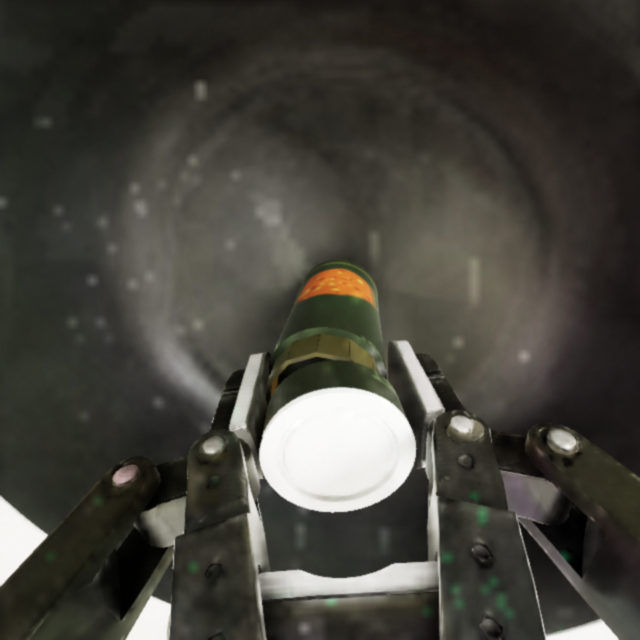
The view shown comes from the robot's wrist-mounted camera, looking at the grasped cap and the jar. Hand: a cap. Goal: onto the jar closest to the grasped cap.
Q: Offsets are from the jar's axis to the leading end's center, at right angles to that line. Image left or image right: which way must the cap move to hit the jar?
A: Image left
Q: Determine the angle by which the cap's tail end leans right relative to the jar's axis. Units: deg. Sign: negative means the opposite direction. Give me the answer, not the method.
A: 7.7
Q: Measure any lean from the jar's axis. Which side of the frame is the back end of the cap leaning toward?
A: Right
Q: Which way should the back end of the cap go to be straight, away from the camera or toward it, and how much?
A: Away from the camera, 5.8 degrees.
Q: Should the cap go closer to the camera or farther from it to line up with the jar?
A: Closer
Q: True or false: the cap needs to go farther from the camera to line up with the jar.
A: False
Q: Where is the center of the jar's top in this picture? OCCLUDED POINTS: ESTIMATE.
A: (323, 403)
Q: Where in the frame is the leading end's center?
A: (334, 420)
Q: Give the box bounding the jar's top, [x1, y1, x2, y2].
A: [265, 353, 383, 446]
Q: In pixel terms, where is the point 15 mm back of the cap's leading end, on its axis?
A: (338, 458)
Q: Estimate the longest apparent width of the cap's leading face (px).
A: 135 px
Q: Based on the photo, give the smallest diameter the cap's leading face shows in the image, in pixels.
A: 111 px
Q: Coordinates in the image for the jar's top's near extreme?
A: (329, 353)
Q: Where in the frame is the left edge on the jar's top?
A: (264, 395)
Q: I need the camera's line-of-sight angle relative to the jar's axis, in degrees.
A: 41.2 degrees
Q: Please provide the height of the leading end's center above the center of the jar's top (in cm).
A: 0.43 cm
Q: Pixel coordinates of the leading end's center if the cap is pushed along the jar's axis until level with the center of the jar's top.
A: (335, 410)
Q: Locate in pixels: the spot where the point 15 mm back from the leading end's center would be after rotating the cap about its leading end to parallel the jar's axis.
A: (329, 462)
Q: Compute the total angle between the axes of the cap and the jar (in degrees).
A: 9.6 degrees
